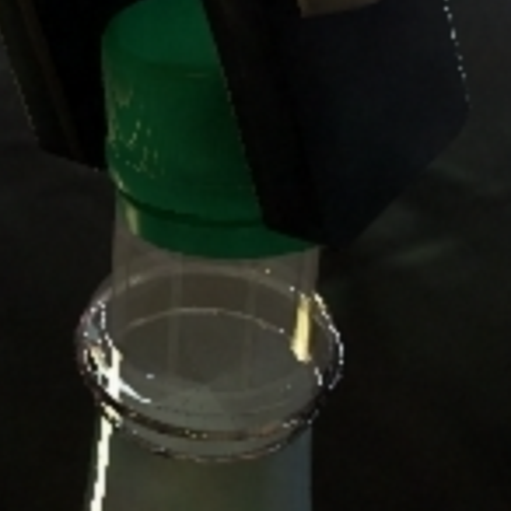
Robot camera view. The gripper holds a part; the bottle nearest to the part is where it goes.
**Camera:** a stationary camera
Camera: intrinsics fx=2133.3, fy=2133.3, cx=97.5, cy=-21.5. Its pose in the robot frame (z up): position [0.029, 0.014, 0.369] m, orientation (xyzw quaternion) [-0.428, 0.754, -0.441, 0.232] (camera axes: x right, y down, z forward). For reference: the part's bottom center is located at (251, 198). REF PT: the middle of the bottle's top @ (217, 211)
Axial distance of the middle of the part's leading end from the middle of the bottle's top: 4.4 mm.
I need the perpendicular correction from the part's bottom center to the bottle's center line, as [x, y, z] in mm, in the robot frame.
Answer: [4.6, 0.4, 0.0]
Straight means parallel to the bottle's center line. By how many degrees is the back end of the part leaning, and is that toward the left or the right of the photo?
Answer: 8°, toward the left.
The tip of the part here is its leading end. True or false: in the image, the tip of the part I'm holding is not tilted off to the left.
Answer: True
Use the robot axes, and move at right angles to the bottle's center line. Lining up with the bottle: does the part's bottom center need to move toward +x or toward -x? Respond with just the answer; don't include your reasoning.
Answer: +x
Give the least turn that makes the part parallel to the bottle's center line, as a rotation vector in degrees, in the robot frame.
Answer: [1, -12, 0]
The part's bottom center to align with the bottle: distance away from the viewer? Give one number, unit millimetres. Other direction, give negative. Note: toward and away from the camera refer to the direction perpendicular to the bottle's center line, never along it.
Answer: 3.4
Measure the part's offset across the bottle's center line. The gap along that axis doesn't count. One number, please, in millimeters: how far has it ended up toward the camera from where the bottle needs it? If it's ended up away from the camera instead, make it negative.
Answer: +3.4 mm
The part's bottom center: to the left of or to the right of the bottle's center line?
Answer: right
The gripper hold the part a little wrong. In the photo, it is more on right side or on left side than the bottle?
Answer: Right side
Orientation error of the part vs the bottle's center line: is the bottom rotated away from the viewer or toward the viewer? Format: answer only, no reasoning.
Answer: toward
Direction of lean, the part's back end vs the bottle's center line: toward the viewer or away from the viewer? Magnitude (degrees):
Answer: away, 9°
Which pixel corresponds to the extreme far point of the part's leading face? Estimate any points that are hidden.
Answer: (257, 141)
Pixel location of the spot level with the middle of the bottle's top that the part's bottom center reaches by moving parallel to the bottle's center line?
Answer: (248, 235)
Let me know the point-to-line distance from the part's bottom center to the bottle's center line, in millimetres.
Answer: 4.6 mm
